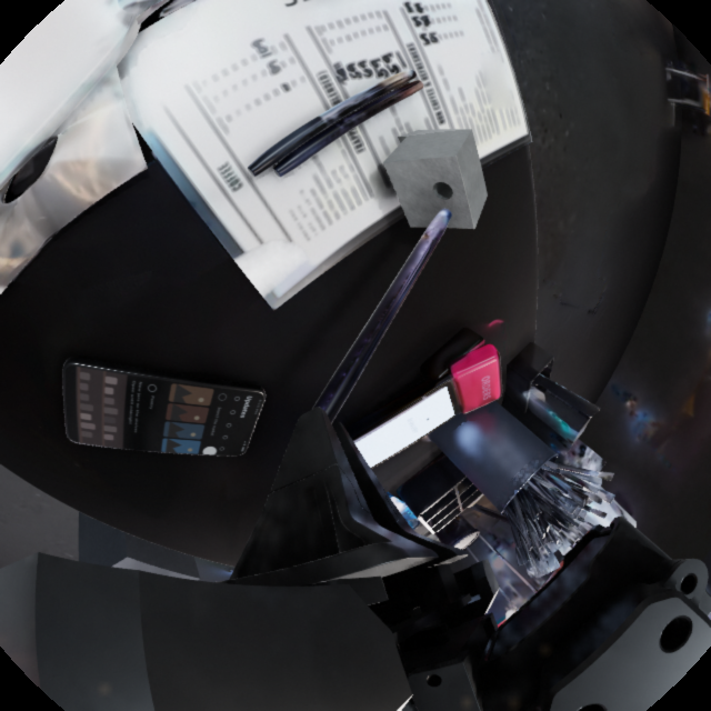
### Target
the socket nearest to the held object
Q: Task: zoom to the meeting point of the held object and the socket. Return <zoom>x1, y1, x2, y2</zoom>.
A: <zoom>400, 120, 520, 240</zoom>
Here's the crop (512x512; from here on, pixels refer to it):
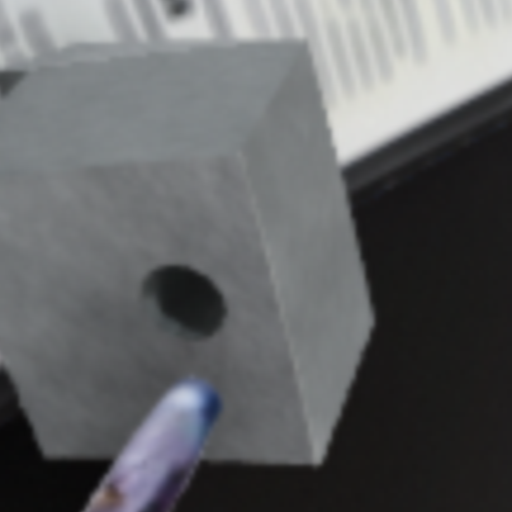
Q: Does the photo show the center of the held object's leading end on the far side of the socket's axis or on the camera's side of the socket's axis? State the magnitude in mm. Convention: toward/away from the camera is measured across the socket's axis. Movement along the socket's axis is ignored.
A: 9.0 mm to the far side
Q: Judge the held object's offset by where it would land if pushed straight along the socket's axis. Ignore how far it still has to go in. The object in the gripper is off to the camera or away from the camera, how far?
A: Away from the camera, 9.0 mm.
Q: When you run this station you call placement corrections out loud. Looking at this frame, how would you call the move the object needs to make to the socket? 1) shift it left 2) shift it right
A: 1
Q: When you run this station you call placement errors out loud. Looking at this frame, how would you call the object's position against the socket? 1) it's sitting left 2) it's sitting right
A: 2
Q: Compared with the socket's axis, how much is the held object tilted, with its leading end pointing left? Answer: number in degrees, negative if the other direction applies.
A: -3
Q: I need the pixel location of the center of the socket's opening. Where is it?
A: [182, 303]
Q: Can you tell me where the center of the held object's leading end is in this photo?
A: [197, 397]
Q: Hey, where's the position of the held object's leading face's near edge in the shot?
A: [207, 379]
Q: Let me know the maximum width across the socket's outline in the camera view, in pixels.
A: 92
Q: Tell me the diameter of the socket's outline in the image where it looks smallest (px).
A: 69
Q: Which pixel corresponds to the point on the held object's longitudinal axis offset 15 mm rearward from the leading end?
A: [160, 459]
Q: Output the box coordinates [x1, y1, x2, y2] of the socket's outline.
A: [138, 264, 226, 340]
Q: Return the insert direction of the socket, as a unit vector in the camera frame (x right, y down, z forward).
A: [0.46, -0.83, 0.33]
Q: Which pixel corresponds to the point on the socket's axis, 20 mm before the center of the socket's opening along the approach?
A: [138, 380]
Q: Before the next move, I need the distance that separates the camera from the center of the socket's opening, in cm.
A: 20.0 cm
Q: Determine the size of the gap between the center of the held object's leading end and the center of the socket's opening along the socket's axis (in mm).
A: 6.7
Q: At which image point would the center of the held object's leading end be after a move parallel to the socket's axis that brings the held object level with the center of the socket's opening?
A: [210, 372]
